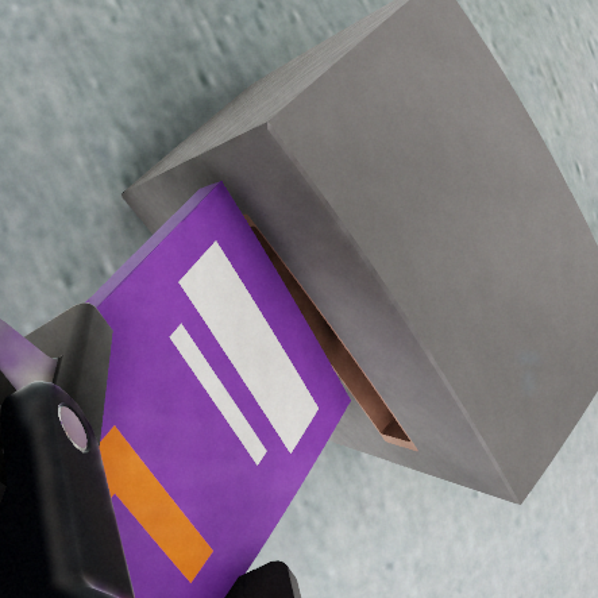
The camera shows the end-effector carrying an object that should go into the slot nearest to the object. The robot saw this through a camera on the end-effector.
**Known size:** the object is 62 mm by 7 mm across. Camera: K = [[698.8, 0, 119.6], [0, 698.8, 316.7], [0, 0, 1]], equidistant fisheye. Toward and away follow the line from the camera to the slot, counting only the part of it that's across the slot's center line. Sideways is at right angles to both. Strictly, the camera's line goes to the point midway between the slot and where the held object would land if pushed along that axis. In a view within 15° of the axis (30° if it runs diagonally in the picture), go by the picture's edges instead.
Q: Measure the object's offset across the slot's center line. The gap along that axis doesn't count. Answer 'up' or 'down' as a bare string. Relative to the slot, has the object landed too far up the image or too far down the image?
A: up
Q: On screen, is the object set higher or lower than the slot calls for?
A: higher
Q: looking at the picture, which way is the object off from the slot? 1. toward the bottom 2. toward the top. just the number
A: 2
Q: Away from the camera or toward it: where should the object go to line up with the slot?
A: Away from it
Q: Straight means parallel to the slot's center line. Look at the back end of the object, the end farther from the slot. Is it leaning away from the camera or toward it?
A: Toward it
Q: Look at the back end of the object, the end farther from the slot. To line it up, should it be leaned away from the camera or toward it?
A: Away
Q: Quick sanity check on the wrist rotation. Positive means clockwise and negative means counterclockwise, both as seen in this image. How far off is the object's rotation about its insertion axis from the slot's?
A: 7°
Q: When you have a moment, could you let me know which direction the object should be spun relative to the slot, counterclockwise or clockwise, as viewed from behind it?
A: Counterclockwise
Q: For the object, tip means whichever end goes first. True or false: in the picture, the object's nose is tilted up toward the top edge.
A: True
